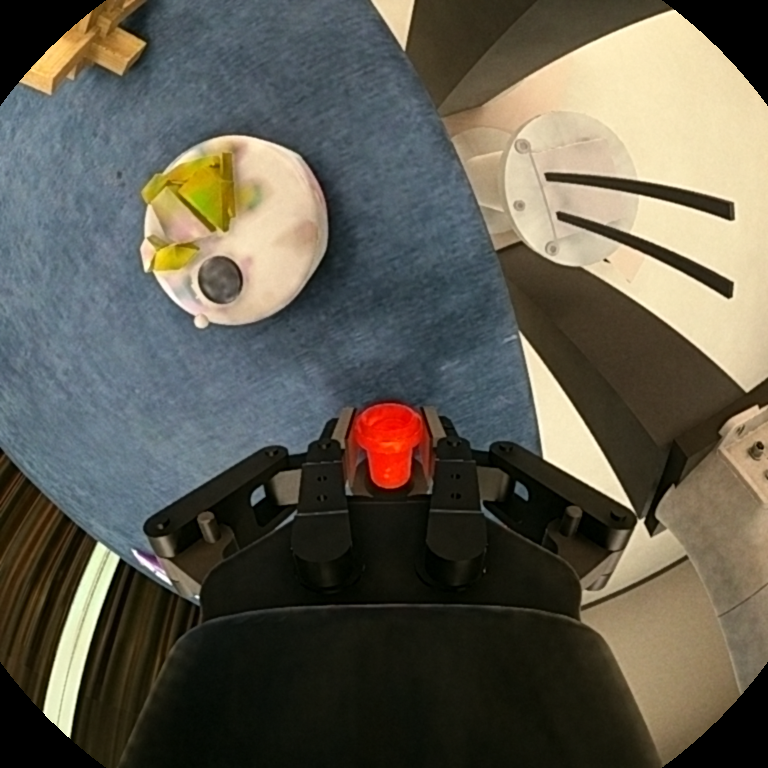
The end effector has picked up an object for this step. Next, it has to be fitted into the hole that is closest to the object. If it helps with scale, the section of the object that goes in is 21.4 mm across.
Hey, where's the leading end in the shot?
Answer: (390, 477)
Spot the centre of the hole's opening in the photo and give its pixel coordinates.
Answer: (389, 480)
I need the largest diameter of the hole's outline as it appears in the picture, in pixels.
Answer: 51 px
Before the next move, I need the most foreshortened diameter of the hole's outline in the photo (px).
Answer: 40 px
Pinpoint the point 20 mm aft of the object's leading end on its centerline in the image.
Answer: (389, 444)
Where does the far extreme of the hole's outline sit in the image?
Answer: (388, 461)
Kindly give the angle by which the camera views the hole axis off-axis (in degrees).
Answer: 38 degrees
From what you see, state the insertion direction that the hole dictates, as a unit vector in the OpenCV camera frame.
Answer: [0.03, 0.82, 0.58]
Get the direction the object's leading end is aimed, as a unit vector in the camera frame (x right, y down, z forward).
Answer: [0.04, 0.91, 0.41]
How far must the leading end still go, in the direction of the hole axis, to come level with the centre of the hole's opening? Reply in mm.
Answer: 2 mm
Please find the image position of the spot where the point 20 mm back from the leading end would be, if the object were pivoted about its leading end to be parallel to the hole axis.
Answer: (389, 450)
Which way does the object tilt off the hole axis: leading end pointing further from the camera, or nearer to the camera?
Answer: Nearer
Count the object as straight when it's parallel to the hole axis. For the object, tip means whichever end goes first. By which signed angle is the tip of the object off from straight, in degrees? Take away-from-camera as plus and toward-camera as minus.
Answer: -11°
